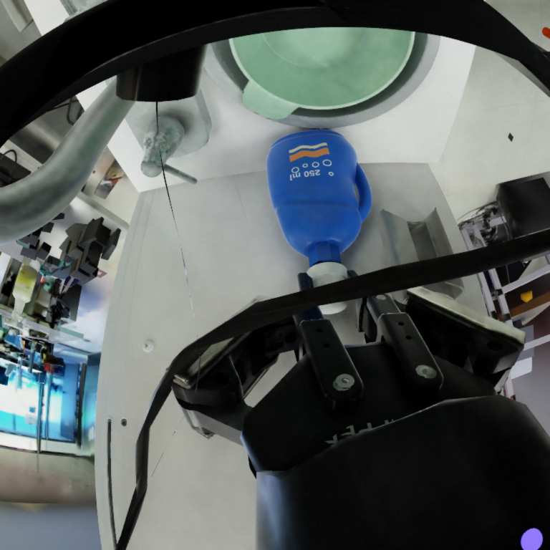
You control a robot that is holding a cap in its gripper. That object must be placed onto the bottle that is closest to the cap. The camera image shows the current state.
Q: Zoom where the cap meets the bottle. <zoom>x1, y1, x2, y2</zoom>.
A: <zoom>270, 250, 370, 350</zoom>
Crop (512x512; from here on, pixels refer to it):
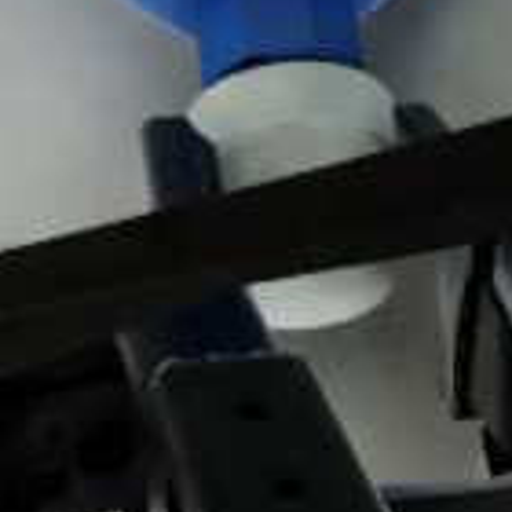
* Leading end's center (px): (288, 116)
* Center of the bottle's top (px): (283, 90)
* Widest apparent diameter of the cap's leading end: 209 px
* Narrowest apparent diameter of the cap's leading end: 108 px
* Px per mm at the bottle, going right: 8.5
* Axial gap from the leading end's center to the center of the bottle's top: 1.5 mm
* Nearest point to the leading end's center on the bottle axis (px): (285, 101)
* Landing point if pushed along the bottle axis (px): (287, 105)
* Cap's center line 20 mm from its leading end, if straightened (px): (308, 273)
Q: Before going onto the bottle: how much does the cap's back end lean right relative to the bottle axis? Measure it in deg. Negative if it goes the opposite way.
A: 0
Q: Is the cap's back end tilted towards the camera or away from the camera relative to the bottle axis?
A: Towards
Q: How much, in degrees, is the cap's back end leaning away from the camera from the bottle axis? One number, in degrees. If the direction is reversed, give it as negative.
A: -4
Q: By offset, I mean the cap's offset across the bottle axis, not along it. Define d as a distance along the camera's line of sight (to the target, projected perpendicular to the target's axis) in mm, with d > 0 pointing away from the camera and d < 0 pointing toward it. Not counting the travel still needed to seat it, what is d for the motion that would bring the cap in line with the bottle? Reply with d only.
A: -4.0
